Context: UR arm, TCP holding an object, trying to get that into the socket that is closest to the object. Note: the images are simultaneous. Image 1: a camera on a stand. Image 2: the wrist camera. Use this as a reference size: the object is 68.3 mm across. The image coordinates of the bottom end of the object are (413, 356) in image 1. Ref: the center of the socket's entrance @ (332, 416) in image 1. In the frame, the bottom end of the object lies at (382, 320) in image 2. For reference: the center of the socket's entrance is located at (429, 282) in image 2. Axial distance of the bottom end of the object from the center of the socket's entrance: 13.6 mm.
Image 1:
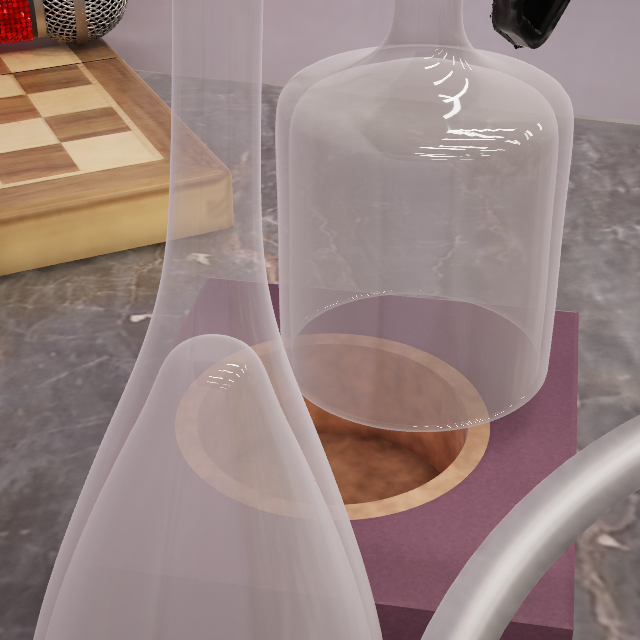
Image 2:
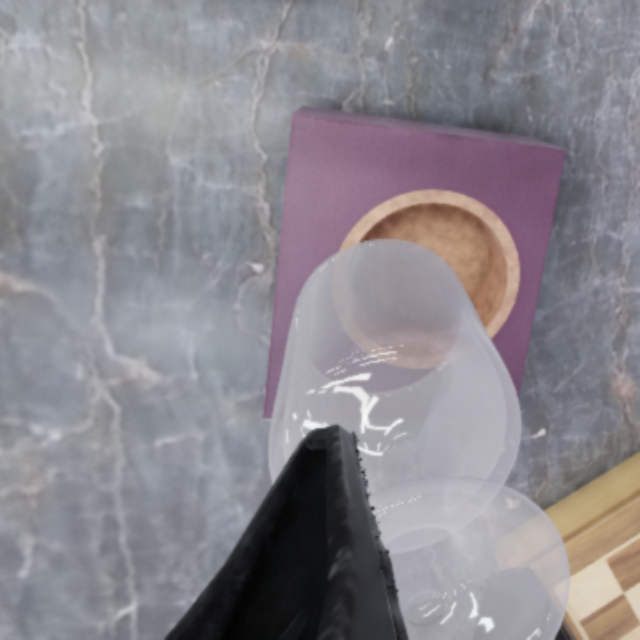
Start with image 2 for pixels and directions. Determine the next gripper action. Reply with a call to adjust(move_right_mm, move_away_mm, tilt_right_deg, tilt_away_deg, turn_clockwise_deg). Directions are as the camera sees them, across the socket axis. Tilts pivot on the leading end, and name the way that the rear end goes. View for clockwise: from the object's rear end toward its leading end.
adjust(21.9, -3.8, 0, -1, 0)
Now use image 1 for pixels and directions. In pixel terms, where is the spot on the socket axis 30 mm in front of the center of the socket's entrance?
(333, 317)
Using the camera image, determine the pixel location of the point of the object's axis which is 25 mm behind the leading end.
(417, 270)
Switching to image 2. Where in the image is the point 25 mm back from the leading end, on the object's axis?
(388, 355)
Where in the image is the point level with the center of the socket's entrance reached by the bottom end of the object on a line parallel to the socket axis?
(380, 305)
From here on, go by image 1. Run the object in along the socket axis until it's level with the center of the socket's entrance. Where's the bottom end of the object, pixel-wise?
(411, 399)
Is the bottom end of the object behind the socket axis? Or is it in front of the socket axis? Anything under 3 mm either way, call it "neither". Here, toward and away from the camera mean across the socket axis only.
behind
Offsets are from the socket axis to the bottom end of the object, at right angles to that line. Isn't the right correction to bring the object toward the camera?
Yes
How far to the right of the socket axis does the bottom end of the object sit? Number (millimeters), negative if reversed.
20.5
